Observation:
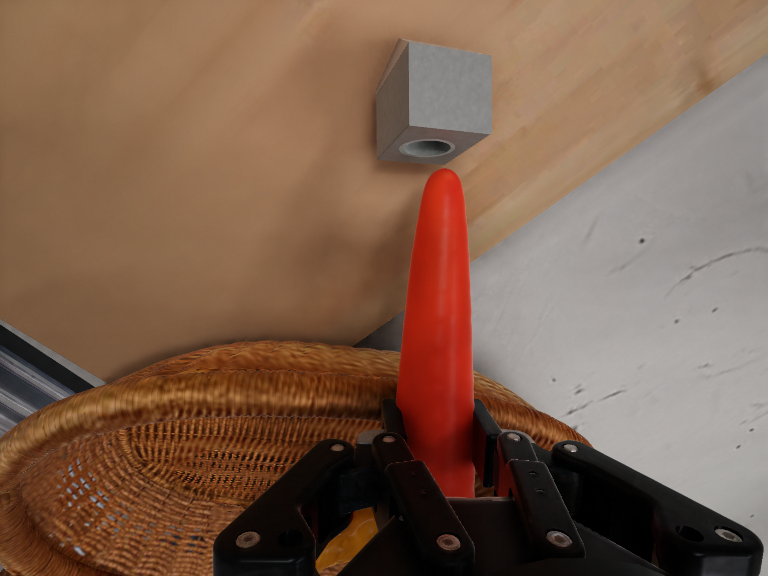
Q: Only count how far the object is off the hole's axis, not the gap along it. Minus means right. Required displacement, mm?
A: 6.8 mm
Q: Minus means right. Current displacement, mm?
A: -6.8 mm
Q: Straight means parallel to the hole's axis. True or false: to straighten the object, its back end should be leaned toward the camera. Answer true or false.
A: true
